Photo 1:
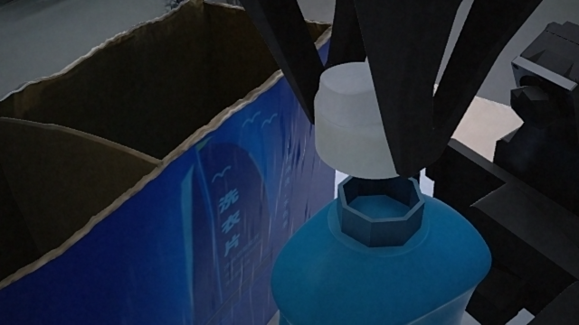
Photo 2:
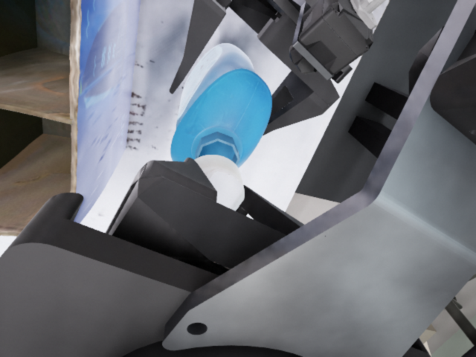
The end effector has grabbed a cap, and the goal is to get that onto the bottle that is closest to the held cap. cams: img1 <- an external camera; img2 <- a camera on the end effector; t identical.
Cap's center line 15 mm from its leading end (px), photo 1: (374,98)
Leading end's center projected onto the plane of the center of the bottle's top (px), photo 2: (211,163)
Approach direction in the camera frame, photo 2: [-0.10, -0.51, 0.85]
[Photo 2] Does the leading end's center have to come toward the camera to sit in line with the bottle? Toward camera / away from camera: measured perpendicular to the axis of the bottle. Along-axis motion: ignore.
Yes
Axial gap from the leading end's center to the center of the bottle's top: 20 mm
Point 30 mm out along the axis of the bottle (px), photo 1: (389,110)
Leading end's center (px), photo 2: (212,180)
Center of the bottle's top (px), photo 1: (380,193)
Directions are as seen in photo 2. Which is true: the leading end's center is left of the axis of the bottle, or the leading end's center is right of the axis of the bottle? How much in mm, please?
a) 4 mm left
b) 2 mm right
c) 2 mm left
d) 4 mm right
a
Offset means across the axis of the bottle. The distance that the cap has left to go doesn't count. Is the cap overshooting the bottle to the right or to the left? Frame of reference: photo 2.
left
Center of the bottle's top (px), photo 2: (217,159)
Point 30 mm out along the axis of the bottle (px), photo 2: (220,186)
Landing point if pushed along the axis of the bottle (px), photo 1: (366,196)
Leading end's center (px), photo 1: (371,143)
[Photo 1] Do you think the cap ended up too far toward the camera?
Yes
